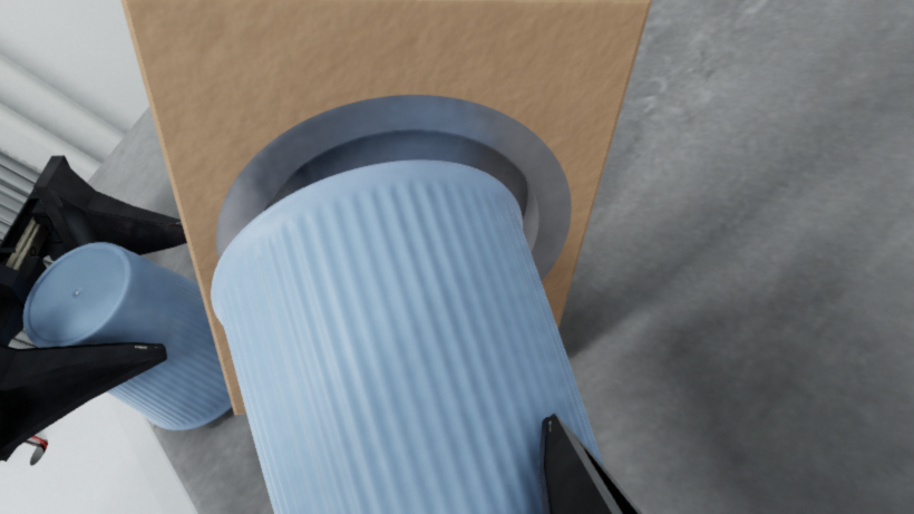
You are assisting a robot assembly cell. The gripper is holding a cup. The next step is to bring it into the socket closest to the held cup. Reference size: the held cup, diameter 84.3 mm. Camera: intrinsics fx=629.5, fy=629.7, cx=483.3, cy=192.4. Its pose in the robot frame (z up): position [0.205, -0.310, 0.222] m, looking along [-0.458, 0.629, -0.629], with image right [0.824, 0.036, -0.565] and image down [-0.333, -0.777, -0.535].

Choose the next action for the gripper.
Swing the cup's rear end 8.3° left and 9.9° closer to the camera, pivoting on its leading end. Shift the cup 9 mm right and 13 mm farther from the camera. Then slide it straight in.
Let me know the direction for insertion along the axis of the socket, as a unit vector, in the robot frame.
[-0.30, 0.95, 0.00]
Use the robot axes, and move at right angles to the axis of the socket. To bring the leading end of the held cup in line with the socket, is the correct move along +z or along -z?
-z
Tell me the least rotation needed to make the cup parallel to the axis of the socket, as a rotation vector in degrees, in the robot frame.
[-12, -4, -1]
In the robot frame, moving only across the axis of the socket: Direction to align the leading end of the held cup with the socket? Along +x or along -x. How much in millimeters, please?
0 mm
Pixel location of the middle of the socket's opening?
[404, 245]
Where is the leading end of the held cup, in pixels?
[377, 268]
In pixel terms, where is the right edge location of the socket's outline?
[538, 224]
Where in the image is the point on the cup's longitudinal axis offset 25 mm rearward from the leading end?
[402, 348]
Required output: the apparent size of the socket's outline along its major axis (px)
285
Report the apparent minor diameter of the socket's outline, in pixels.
199
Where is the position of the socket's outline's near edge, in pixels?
[390, 131]
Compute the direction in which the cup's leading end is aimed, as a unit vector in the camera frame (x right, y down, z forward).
[-0.35, -0.73, 0.58]
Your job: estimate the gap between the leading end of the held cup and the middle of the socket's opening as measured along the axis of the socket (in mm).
20
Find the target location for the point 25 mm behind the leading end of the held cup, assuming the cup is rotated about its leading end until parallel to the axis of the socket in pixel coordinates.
[386, 342]
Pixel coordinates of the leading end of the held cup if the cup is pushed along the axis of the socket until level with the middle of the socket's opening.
[371, 219]
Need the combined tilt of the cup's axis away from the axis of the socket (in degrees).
12.9
